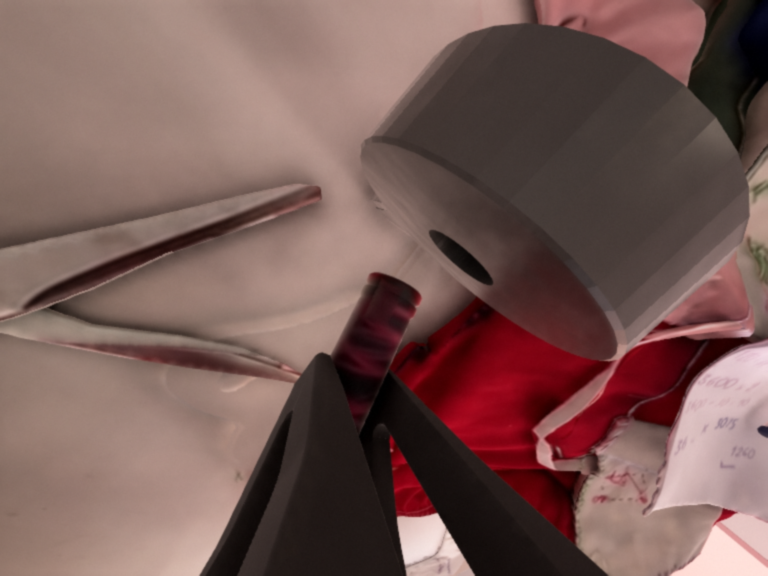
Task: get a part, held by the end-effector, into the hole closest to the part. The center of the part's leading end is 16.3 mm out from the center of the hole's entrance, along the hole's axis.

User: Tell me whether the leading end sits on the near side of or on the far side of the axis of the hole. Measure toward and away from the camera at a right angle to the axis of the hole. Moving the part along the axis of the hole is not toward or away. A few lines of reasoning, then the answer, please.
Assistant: Leading end at [396, 284], hole at [459, 258]
Gap along the axis ≈ 16.3 mm
Pushed straight in, it lands at [433, 243]
Its miss has a component of 6.2 px to the far side
Scale that way ≈ 0.74 px/mm
Offset = 6.2 / 0.74 = 8.4 mm
=> Far side
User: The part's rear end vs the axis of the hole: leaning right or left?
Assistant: Right
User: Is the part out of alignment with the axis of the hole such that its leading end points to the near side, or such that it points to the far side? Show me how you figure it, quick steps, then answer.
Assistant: If it were straight, the part would be seen about 93° from end-on
It's seen about 79° from end-on
Its rear end leans 93 - 79 = 14° to the near side, so its leading end points to the far side
=> Far side
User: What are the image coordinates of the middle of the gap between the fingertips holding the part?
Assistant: [344, 374]
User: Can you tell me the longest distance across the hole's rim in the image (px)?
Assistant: 83 px
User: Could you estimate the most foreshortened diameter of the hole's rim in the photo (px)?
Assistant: 18 px
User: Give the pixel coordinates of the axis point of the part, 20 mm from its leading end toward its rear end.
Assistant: [367, 345]
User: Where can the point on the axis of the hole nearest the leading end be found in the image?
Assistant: [415, 304]
